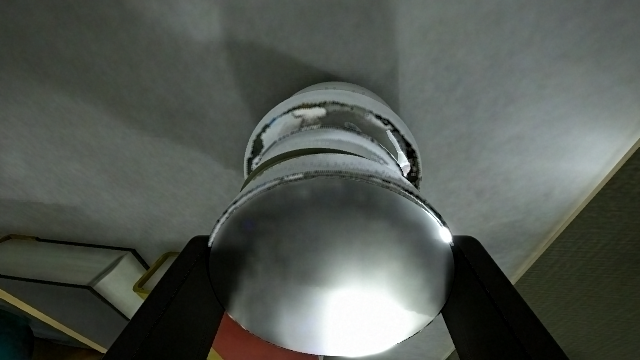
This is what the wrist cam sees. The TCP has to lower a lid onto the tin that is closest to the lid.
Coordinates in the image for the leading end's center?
x=328, y=252

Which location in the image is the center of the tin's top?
x=322, y=229

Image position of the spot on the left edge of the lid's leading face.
x=226, y=242

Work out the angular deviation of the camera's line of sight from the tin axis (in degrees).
48°

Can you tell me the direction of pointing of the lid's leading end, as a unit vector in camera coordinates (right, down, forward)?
[0.04, -0.40, 0.92]

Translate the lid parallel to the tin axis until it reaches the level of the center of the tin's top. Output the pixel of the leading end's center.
x=330, y=231

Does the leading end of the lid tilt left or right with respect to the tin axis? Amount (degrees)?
Left, 4°

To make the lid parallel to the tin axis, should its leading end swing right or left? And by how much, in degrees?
Right, 4°

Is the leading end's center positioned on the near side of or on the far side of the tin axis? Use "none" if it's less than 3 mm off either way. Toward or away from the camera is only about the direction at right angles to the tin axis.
none

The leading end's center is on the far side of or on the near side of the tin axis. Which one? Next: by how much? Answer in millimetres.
Far side, 0.3 mm

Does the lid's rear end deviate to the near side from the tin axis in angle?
Yes

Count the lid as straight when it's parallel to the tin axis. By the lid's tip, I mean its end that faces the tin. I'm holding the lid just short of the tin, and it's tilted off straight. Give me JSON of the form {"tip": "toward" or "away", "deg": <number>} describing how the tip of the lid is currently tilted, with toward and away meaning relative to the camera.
{"tip": "away", "deg": 11}
